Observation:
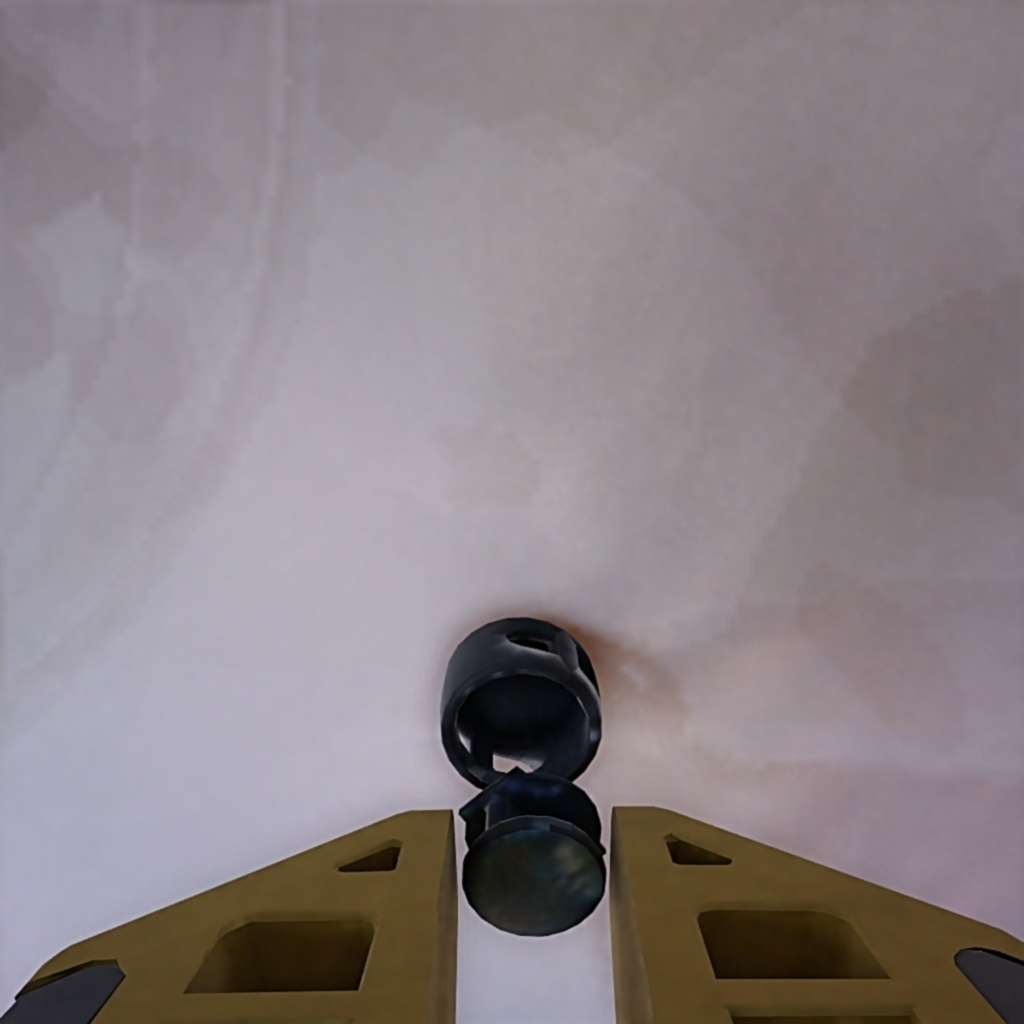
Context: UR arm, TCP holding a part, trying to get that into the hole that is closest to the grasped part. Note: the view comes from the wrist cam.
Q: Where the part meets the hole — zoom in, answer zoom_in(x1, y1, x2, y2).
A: zoom_in(330, 480, 770, 920)
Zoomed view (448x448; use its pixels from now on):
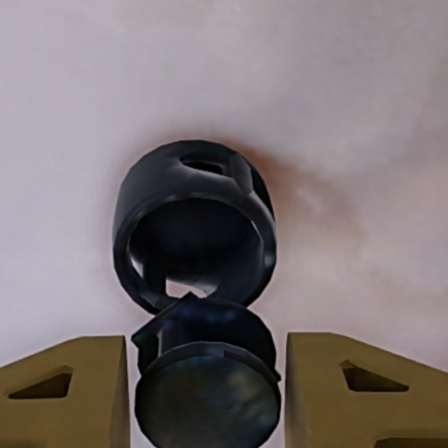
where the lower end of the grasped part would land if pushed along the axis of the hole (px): [204, 320]
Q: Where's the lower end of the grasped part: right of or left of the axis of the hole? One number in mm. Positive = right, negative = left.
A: +0.7
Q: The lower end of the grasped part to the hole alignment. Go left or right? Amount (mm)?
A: left, 0.7 mm
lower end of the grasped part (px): [206, 353]
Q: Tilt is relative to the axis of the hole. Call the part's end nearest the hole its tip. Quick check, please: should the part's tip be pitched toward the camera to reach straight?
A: No
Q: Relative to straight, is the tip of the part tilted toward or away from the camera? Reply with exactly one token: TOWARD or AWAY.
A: TOWARD
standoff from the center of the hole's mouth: 5.0 mm
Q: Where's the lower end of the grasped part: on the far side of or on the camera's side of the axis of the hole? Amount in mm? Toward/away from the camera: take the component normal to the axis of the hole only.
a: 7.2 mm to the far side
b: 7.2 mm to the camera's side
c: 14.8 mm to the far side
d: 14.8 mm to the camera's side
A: a
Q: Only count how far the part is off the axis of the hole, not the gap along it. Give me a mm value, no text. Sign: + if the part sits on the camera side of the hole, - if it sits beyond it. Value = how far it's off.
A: -7.2
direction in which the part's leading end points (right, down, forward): [0.00, -0.38, 0.93]
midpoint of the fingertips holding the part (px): [206, 367]
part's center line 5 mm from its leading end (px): [207, 390]
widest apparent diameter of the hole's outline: 136 px
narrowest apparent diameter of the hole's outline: 115 px
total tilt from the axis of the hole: 2 degrees
